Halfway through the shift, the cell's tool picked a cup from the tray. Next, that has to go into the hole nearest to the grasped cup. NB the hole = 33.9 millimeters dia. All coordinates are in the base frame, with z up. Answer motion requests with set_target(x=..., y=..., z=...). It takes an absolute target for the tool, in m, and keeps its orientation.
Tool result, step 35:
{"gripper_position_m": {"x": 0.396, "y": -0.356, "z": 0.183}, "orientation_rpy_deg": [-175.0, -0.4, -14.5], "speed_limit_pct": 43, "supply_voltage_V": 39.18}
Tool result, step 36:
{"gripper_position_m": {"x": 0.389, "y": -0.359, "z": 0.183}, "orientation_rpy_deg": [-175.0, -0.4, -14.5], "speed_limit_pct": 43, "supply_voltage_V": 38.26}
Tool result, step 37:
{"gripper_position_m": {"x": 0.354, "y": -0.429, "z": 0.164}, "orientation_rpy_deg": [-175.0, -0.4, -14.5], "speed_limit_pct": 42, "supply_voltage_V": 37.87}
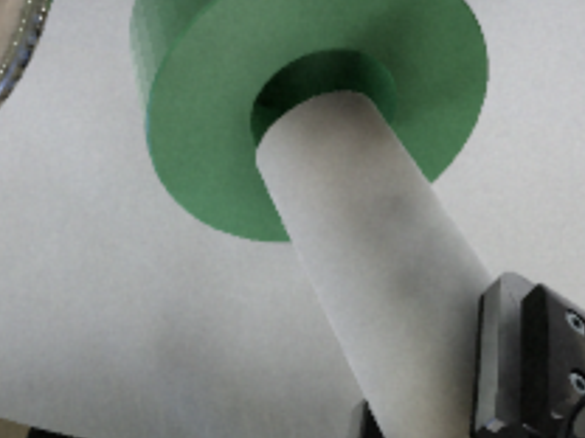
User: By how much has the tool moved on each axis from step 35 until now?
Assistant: {"x": -0.042, "y": -0.073, "z": -0.019}
